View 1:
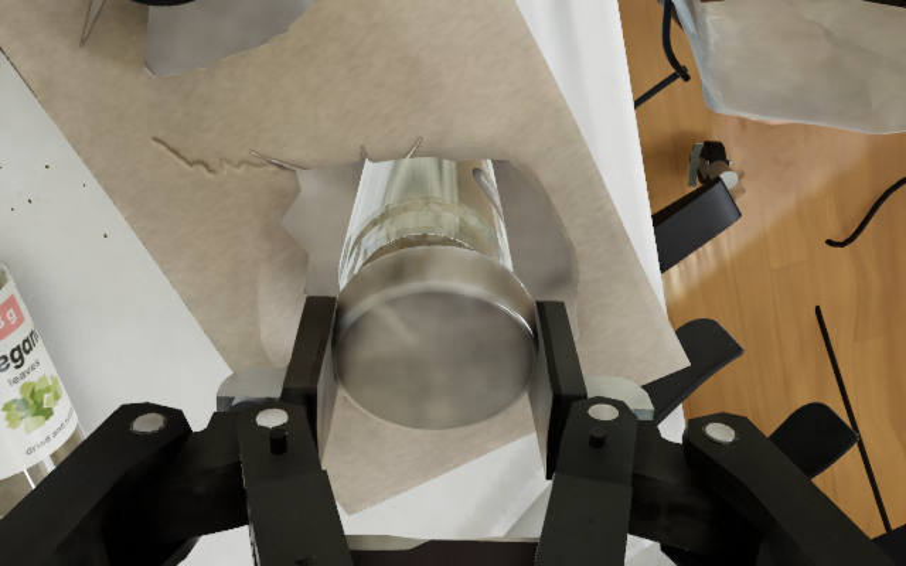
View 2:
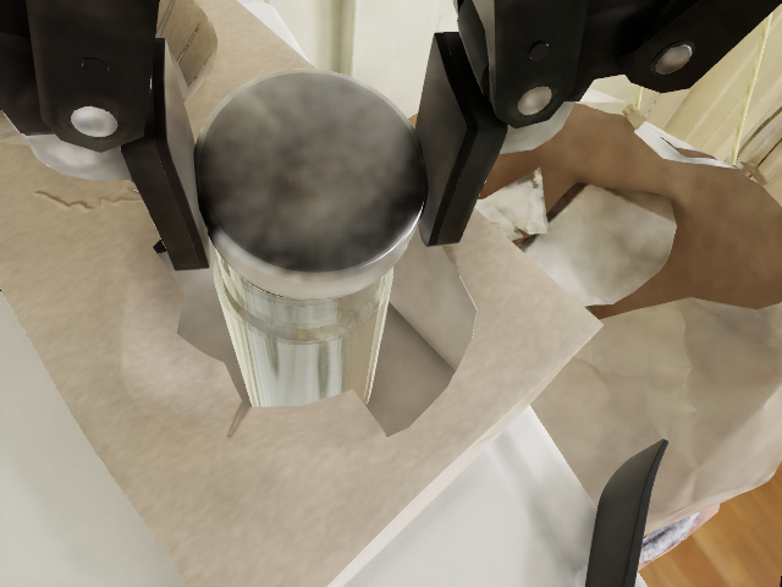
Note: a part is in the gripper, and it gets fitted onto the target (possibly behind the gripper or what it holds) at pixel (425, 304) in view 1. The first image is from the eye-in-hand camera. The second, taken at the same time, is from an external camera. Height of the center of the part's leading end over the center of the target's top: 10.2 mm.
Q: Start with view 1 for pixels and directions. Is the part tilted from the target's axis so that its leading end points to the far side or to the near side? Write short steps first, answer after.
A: If it were straight, the part would be seen about 28° from end-on
It's seen about 43° from end-on
Its back end leans 43 - 28 = 15° to the far side, so its leading end points to the near side
Answer: near side
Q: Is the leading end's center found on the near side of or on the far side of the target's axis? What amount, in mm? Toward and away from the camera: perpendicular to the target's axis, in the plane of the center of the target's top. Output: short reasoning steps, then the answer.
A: View 1: leading end at (435, 323), target at (425, 304)
View 2: leading end at (312, 197), target at (303, 229)
Let g be the gap along the axis, d the offset away from view 1's camera, and s the offset to the right in view 1
s ≈ 2.2 mm
In view 1 it looks 4.2 mm out along the axis: 0.45 g + 0.89 d - 0.01 s = 4.2
In view 2 it looks 6.6 mm out along the axis: 0.6 g - 0.8 d + 0.07 s = 6.6
Solving: g = 10.2 mm, d = -0.4 mm
Answer: near side, 0.4 mm
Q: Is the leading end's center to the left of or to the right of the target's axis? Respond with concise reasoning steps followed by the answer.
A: Leading end at (435, 323), target at (425, 304)
Gap along the axis ≈ 10.2 mm
Pushed straight on, it lands at (435, 303)
Its miss has a component of 9.5 px right
Scale that way ≈ 4.3 px/mm
Offset = 9.5 / 4.3 = 2.2 mm
Answer: right
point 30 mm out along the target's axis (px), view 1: (423, 372)
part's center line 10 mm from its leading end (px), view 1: (434, 356)
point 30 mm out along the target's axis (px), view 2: (298, 128)
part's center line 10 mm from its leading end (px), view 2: (313, 174)
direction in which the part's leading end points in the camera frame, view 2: [-0.15, 0.27, 0.95]
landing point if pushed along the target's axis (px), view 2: (313, 226)
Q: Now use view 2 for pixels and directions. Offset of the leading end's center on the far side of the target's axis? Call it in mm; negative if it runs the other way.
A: +0.7
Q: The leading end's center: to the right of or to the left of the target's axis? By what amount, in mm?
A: right, 2.1 mm
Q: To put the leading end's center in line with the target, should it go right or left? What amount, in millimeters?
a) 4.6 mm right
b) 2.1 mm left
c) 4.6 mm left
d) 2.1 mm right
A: b
